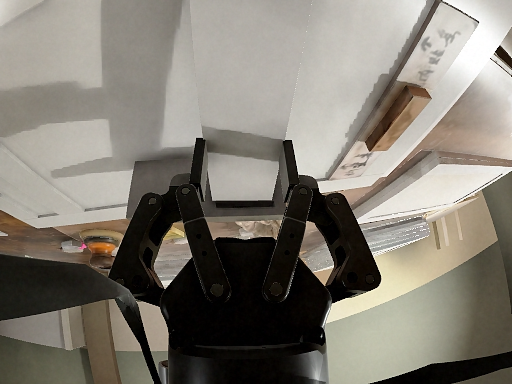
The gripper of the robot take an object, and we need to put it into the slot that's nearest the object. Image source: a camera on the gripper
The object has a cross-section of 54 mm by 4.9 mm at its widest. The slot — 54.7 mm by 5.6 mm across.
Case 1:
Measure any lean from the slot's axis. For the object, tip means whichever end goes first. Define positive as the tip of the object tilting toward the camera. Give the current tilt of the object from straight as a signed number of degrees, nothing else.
9.9

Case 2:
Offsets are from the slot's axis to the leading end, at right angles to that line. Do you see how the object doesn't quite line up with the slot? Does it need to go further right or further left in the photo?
It needs to go further right.

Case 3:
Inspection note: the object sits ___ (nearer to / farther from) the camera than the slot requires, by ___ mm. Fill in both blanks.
Farther from, 4.6 mm
